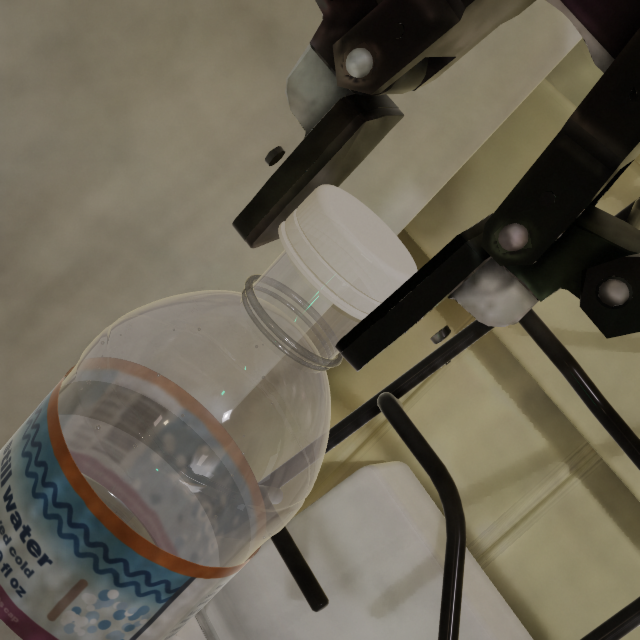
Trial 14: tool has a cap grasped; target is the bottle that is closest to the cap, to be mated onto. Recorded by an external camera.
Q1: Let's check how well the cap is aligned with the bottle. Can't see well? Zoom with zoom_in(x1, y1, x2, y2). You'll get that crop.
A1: zoom_in(160, 180, 420, 440)
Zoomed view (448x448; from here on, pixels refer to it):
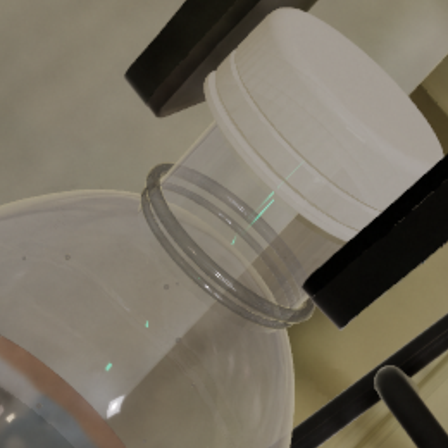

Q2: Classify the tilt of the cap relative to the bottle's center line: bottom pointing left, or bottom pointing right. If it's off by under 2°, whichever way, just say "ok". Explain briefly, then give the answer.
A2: Bottom at [294, 158]
10 mm back along its center line: [350, 100]
If it were straight, that would be at [349, 98]
The difference has a component of 2.1 px right
At about 8.46 px/mm, that's 2.1 / 8.46 = 0.2 mm
Its tail end leans asin(0.2 / 10) = 1° that way, so its bottom points left
Final answer: ok

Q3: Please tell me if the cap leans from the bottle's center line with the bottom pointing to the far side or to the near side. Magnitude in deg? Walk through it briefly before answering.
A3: Bottom at [294, 158]
10 mm back along its center line: [350, 100]
If it were straight, that would be at [349, 98]
The difference has a component of 0.9 px to the near side
At about 1.76 px/mm, that's 0.9 / 1.76 = 0.5 mm
Its tail end leans asin(0.5 / 10) = 3° that way, so its bottom points to the far side
Final answer: Far side, 3°

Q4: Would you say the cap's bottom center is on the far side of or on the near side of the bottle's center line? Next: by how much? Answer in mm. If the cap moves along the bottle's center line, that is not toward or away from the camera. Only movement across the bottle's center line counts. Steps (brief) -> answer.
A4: Bottom at [294, 158], bottle at [236, 235]
Gap along the axis ≈ 16.3 mm
Pushed straight on, it lands at [207, 251]
Its miss has a component of 31.0 px to the near side
Scale that way ≈ 2.56 px/mm
Offset = 31.0 / 2.56 = 12.1 mm
Final answer: Near side, 12.1 mm
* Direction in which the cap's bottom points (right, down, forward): [-0.66, 0.66, 0.35]
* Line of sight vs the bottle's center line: 72°
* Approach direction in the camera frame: [-0.65, 0.70, 0.30]
